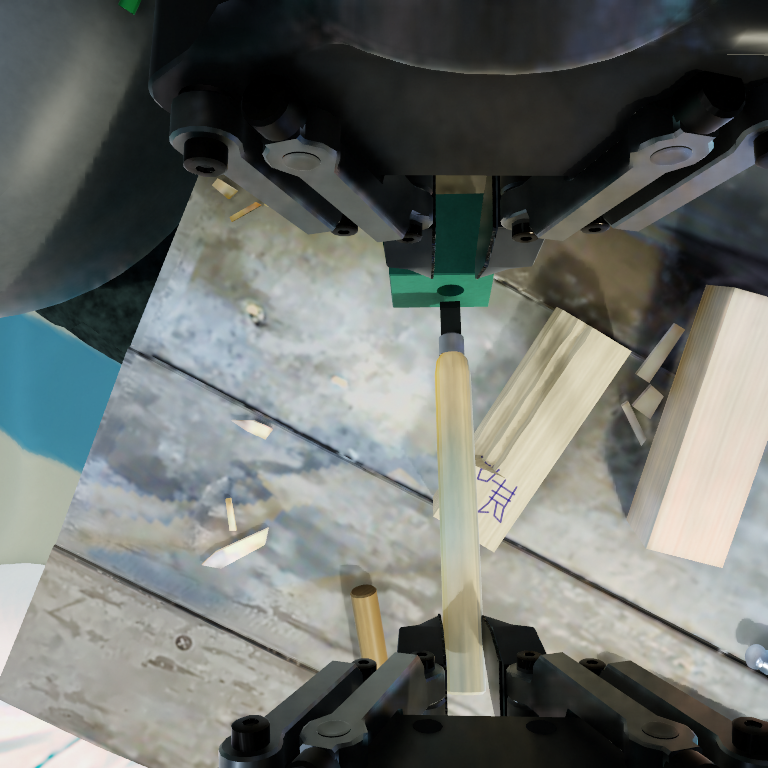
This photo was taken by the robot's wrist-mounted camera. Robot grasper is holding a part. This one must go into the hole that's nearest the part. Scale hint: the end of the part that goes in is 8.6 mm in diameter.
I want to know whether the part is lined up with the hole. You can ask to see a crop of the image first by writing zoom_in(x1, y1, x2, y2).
zoom_in(380, 260, 480, 360)
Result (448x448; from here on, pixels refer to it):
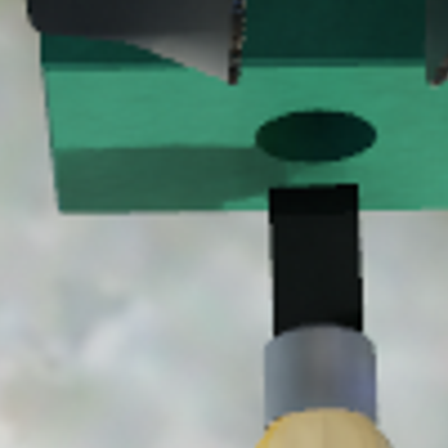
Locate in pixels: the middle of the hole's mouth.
(315, 136)
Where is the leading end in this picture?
(313, 183)
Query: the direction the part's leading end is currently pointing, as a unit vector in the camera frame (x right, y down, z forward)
[-0.01, -0.95, 0.31]
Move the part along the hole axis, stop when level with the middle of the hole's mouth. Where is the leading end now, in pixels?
(312, 163)
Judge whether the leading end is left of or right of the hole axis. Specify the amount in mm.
0 mm
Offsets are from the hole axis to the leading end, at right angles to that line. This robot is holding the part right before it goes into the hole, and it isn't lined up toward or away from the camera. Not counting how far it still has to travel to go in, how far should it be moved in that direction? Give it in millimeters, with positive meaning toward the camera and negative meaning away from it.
+5 mm
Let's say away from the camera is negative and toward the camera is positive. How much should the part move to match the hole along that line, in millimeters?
+5 mm
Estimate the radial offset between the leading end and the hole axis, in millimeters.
5 mm
